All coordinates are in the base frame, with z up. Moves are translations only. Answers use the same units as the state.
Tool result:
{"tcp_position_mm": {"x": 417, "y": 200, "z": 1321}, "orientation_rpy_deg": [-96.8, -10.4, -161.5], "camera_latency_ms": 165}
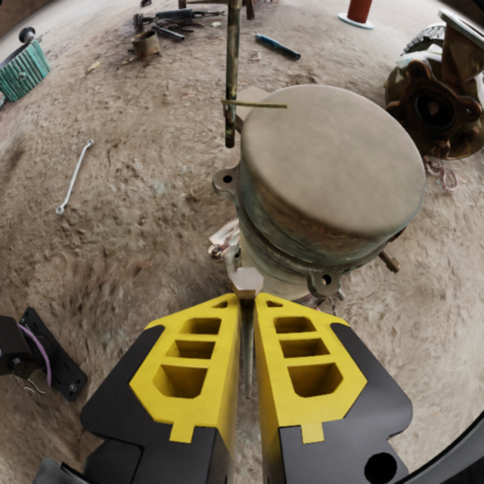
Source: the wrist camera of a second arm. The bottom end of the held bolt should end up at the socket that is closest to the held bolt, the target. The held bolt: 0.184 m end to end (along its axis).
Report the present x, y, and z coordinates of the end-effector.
{"x": 417, "y": 200, "z": 1321}

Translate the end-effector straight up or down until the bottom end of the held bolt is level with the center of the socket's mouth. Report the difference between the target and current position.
{"x": 0, "y": 0, "z": -24}

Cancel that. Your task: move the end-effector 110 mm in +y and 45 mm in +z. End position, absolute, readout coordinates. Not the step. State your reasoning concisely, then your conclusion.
Now at {"x": 417, "y": 200, "z": 1321}
Move by {"x": 0, "y": 110, "z": 45}
x: 417 + 0 = 417
y: 200 + 110 = 310
z: 1321 + 45 = 1366
So: {"x": 417, "y": 310, "z": 1366}
